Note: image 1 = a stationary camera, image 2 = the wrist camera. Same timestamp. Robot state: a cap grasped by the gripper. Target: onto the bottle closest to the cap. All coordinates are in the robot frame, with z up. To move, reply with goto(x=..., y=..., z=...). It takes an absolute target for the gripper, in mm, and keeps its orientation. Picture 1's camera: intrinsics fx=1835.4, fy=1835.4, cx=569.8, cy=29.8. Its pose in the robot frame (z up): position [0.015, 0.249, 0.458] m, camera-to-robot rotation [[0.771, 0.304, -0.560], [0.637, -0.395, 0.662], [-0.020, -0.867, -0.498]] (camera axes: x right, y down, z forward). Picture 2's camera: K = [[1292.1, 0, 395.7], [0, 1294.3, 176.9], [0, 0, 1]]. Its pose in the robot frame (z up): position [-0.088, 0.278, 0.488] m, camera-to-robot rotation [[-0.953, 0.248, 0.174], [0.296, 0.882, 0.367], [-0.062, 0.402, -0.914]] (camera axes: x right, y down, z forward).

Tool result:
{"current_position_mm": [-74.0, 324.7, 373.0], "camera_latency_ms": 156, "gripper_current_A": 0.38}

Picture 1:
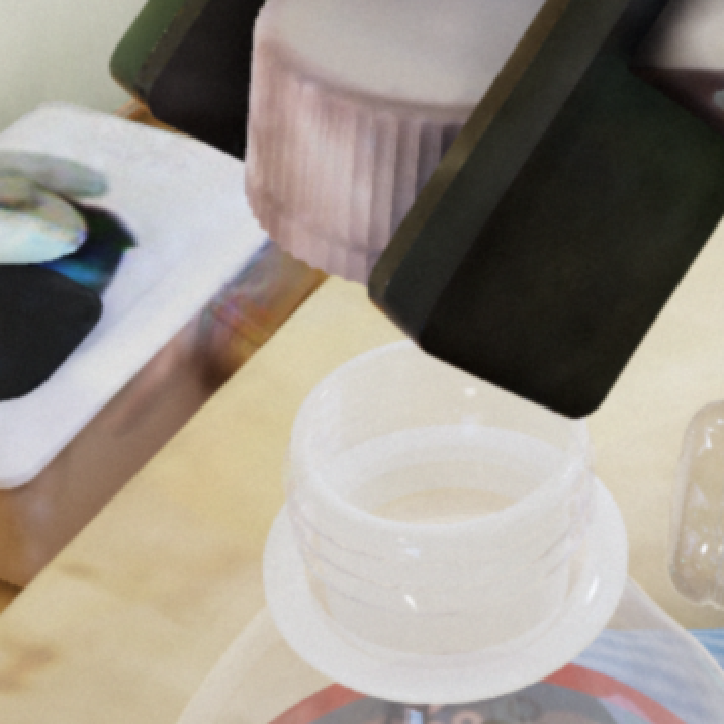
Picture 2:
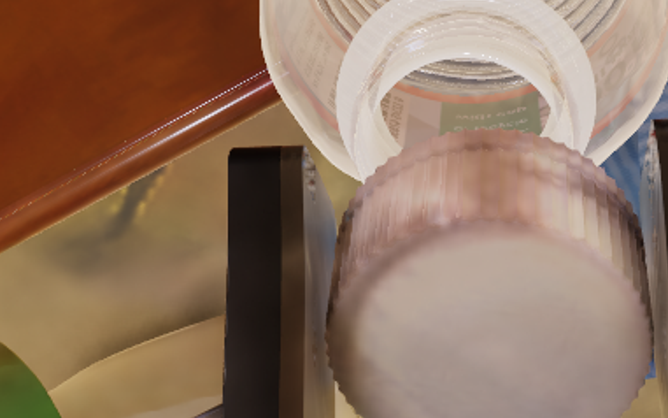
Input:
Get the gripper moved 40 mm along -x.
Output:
goto(x=-114.0, y=324.7, z=373.0)
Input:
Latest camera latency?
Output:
156 ms
